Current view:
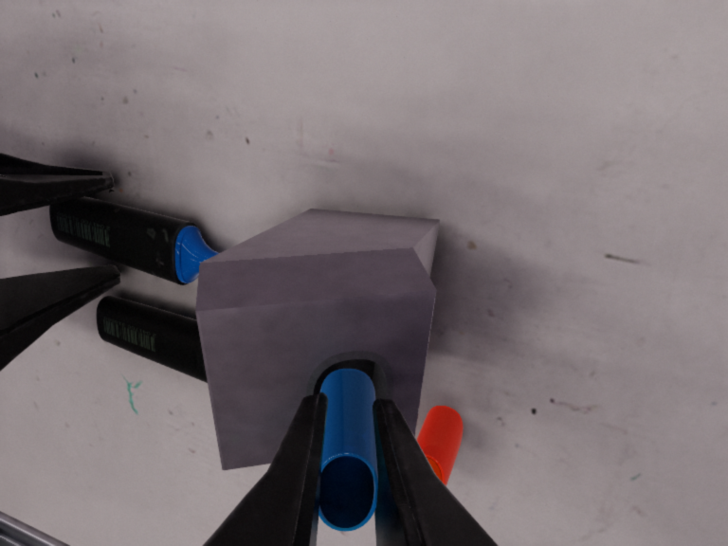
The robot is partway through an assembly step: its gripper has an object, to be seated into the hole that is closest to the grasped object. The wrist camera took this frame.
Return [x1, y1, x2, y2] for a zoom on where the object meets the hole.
[220, 300, 440, 520]
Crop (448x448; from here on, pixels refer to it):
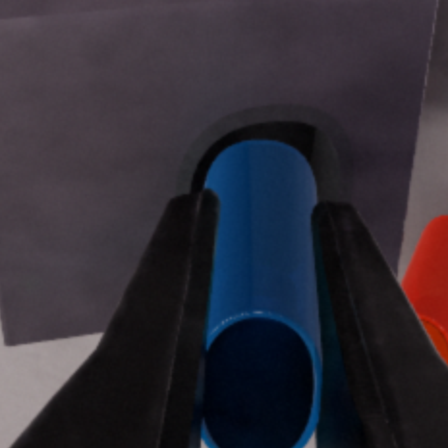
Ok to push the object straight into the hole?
No. Tilt the object's back end 9° right and 9° away from the camera, pivoting on its leading end. Then guide it straight in.
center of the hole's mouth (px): [264, 205]
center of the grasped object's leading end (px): [259, 216]
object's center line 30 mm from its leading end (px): [257, 389]
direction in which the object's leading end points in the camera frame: [-0.02, -0.44, 0.90]
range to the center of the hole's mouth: 15.9 cm
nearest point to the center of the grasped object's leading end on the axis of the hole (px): [269, 223]
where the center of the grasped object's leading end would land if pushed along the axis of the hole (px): [255, 198]
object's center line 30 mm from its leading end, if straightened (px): [305, 407]
